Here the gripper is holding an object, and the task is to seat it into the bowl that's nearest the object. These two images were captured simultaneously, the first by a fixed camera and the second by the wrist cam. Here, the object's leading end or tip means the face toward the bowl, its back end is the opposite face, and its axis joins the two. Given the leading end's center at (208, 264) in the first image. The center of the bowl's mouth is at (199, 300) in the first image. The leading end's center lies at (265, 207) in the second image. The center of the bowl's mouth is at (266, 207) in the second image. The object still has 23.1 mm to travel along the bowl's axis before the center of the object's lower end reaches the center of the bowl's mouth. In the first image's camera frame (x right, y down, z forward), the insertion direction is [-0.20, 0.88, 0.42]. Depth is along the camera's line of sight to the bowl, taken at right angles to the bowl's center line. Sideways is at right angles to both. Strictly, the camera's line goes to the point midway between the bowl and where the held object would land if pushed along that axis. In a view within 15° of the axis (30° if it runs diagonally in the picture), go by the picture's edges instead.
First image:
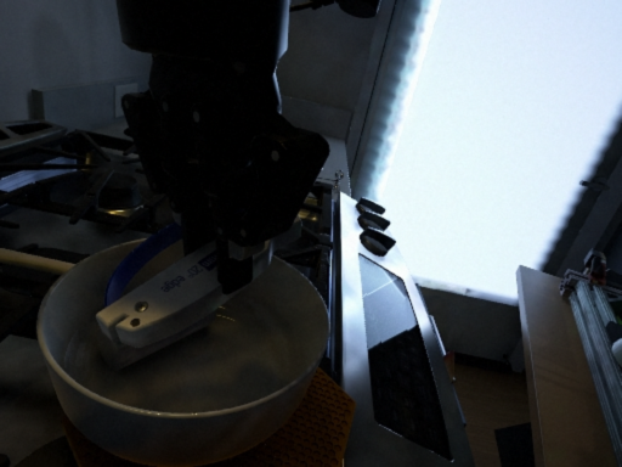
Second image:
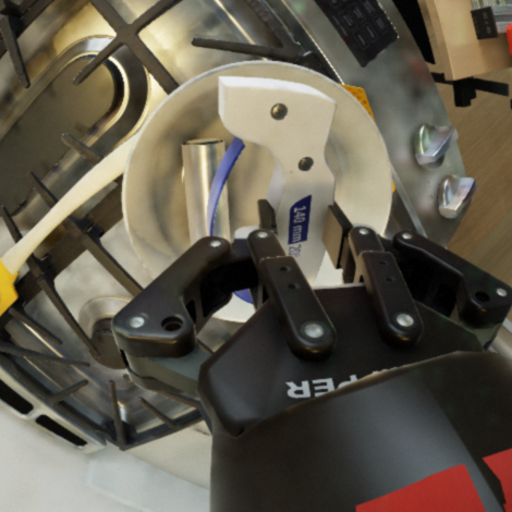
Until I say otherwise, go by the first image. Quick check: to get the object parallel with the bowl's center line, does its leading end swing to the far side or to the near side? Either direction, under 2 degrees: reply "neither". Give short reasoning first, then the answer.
If it were straight, the object would be seen about 58° from end-on
It's seen about 43° from end-on
Its back end leans 58 - 43 = 15° to the near side, so its leading end points to the far side
=> Near side
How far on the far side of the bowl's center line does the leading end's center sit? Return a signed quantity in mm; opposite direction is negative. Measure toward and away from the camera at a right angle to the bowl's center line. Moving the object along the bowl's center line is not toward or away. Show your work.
The first image: leading end at (208, 264), bowl at (199, 300)
The second image: leading end at (265, 207), bowl at (266, 207)
Let g be the gap along the axis, d the offset away from the first image's camera, and s the offset to the right in the first image
s ≈ 3.2 mm
In the first image it looks 23.3 mm out along the axis: 0.8 g + 0.6 d = 23.3
In the second image it looks -0.1 mm out along the axis: 0.34 g - 0.86 d - 0.38 s = -0.1
Solving: g = 23.2 mm, d = 7.9 mm
=> +7.9
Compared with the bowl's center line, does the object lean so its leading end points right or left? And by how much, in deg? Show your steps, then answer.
Leading end at (208, 264)
10 mm back along its center line: (206, 253)
If it were straight, that would be at (209, 251)
The difference has a component of 2.6 px left
At about 1.61 px/mm, that's 2.6 / 1.61 = 1.6 mm
Its back end leans asin(1.6 / 10) = 9° that way, so its leading end points right
=> Right, 9 degrees
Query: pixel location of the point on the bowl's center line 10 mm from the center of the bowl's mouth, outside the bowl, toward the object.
(200, 287)
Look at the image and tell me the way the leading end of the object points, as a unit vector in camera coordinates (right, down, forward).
[-0.09, 0.74, 0.67]
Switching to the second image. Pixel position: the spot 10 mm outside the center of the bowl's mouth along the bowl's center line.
(268, 212)
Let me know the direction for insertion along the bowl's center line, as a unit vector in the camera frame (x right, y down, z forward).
[-0.06, -0.28, 0.96]
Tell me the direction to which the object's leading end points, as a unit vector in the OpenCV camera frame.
[-0.17, -0.54, 0.83]
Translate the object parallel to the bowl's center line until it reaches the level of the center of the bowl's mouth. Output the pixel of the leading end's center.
(259, 196)
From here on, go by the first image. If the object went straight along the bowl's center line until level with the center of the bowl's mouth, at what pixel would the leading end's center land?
(205, 293)
